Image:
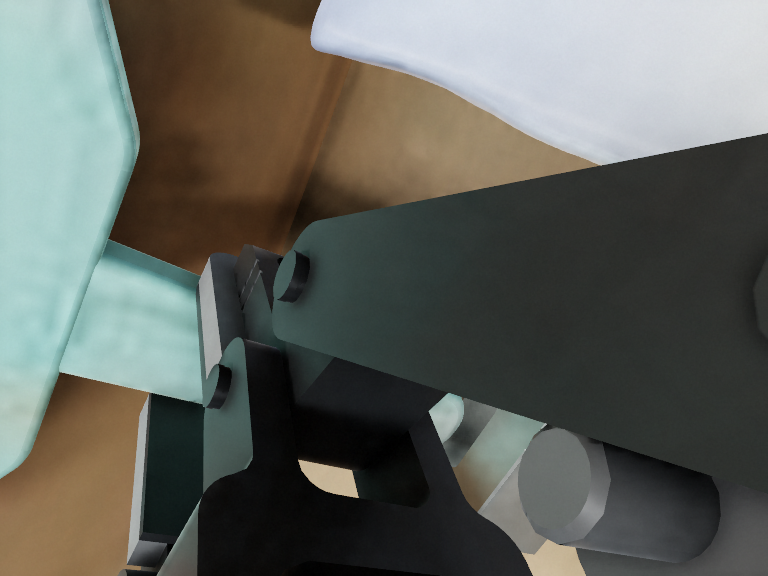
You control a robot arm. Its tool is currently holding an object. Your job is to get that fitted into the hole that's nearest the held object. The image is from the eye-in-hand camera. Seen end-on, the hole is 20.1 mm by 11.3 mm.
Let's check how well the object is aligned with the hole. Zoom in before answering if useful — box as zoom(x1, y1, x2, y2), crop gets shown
zoom(350, 340, 540, 530)
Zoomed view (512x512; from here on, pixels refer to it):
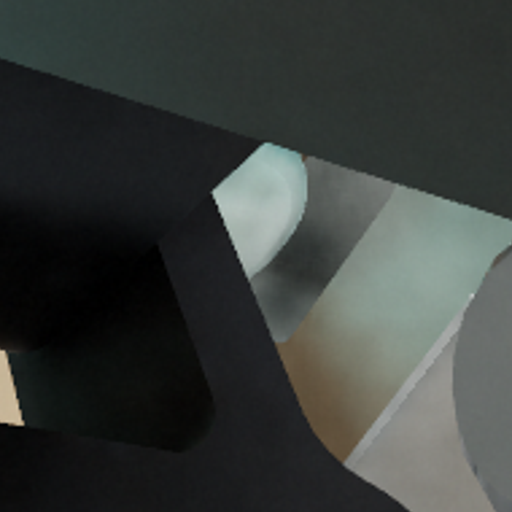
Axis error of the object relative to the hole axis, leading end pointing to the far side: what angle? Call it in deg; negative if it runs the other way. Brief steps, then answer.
Leading end at [275, 211]
10 mm back along its center line: [178, 181]
If it were straight, that would be at [175, 184]
The difference has a component of 2.3 px to the near side
At about 6.17 px/mm, that's 2.3 / 6.17 = 0.4 mm
Its tail end leans asin(0.4 / 10) = 2° that way, so its leading end points to the far side
=> 2
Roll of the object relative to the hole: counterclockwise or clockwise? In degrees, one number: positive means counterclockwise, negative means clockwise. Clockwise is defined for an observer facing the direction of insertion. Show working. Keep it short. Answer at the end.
Across its leading end, its midline runs from [243, 259] to [307, 163]
Matched to the hole, that would run from [242, 256] to [309, 165]
So it's rolled about 4° counterclockwise
=> 4
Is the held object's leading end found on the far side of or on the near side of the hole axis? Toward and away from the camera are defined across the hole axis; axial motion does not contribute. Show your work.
Leading end at [275, 211], hole at [317, 220]
Gap along the axis ≈ 2.8 mm
Pushed straight in, it lands at [302, 218]
Its miss has a component of 14.9 px to the far side
Scale that way ≈ 6.87 px/mm
Offset = 14.9 / 6.87 = 2.2 mm
=> far side
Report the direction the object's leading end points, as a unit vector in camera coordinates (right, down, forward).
[0.84, 0.33, 0.43]
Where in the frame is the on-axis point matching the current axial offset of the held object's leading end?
[290, 212]
